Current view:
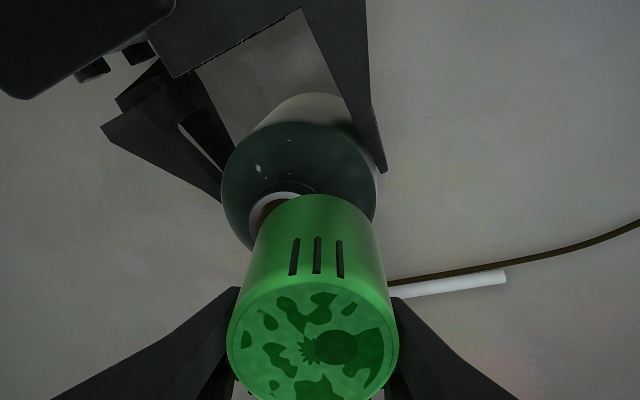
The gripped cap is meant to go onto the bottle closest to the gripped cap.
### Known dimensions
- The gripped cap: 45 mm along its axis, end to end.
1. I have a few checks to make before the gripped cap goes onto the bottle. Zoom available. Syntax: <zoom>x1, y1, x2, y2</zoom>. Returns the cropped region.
<zoom>170, 100, 440, 370</zoom>
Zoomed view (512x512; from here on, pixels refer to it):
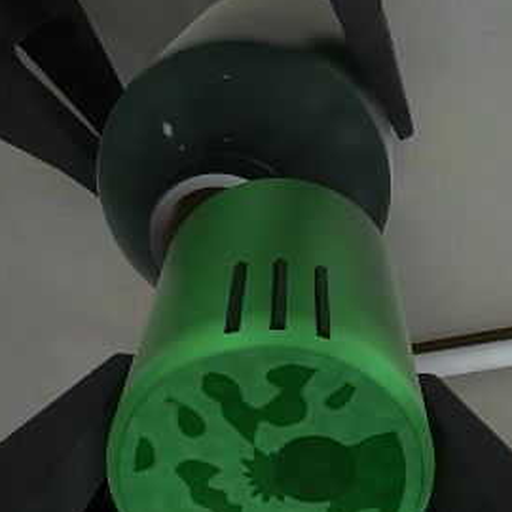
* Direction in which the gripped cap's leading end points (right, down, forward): [0.02, -0.37, 0.93]
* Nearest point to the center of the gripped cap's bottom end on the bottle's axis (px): (206,276)
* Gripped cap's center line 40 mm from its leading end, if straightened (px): (243,445)
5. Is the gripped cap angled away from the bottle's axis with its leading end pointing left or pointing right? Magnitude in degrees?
Left, 5 degrees
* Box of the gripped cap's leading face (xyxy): [165, 177, 394, 381]
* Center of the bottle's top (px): (219,243)
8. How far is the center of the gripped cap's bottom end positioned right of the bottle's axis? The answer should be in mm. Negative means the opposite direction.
11.4
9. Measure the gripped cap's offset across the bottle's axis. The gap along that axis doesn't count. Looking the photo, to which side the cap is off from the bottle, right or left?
Right
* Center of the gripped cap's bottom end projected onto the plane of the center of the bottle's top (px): (286,250)
